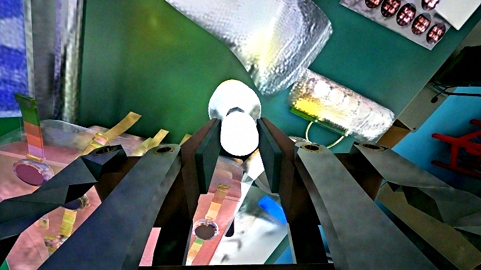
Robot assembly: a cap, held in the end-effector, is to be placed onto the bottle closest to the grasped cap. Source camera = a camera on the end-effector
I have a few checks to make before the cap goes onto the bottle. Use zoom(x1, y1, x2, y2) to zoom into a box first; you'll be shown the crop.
zoom(200, 80, 300, 180)
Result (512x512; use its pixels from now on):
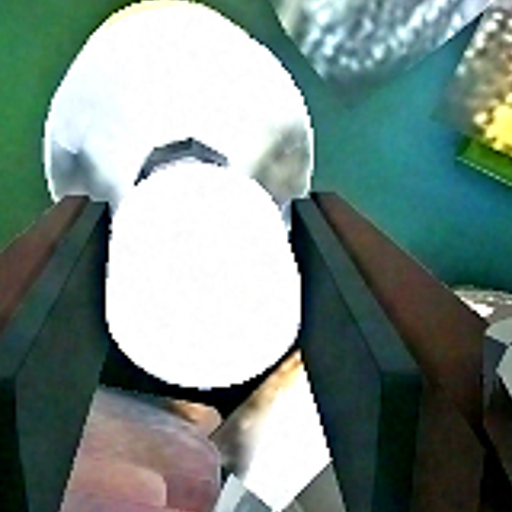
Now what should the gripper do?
Swing the cap's tail end 12.4° toward the top of the picture, pivoting on its leading end. Move the cap 2 mm left and 3 mm toward the bottom of the picture. Then slide it straight on.
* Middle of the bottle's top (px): (185, 205)
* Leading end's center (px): (197, 245)
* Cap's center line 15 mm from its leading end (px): (198, 298)
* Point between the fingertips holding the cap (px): (201, 262)
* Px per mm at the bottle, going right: 4.8
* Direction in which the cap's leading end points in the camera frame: [-0.02, -0.54, 0.84]
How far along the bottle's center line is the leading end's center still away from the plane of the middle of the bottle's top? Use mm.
Unclear when looking along the axis: probably 23 to 40 mm. A look from the side would help.
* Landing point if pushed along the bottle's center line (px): (195, 192)
